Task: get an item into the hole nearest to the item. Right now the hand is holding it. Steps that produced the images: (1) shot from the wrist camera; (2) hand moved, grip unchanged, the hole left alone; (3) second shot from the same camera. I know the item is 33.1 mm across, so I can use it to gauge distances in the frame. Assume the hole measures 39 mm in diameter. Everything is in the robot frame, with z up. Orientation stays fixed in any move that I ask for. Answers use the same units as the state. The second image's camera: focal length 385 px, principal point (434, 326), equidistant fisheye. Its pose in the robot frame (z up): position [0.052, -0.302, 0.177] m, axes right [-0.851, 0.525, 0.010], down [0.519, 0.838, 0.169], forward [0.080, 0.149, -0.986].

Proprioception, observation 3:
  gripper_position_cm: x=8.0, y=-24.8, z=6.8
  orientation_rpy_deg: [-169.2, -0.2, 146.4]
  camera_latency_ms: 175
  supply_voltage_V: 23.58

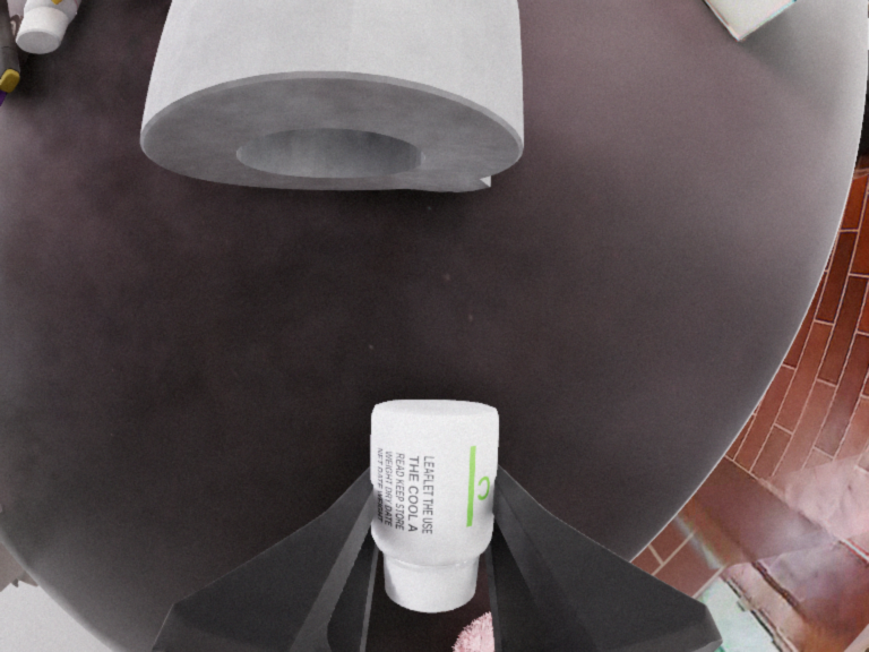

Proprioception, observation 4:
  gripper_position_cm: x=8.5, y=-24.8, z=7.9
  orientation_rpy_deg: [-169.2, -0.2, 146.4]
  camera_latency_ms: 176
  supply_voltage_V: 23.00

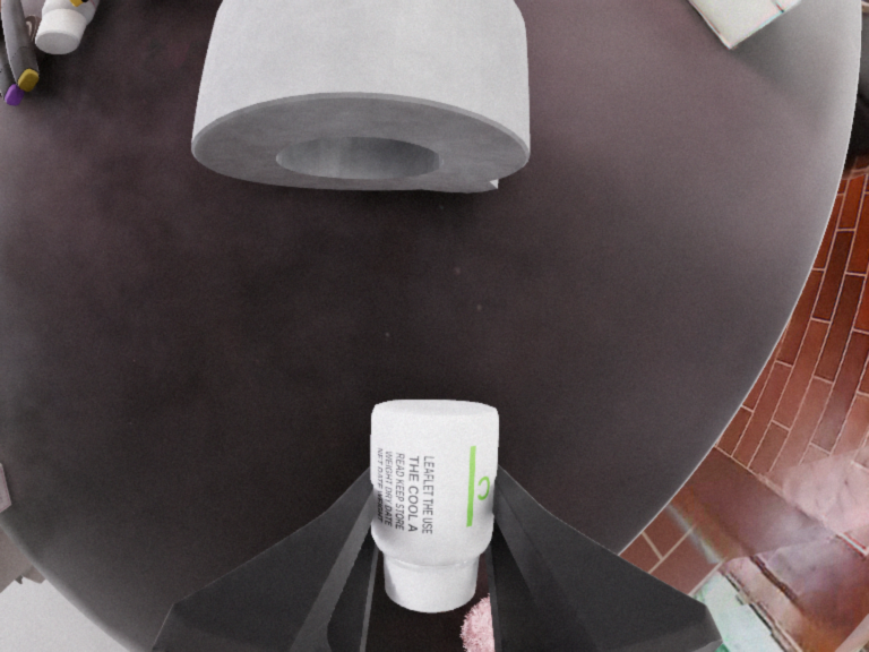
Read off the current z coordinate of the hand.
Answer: 7.9 cm
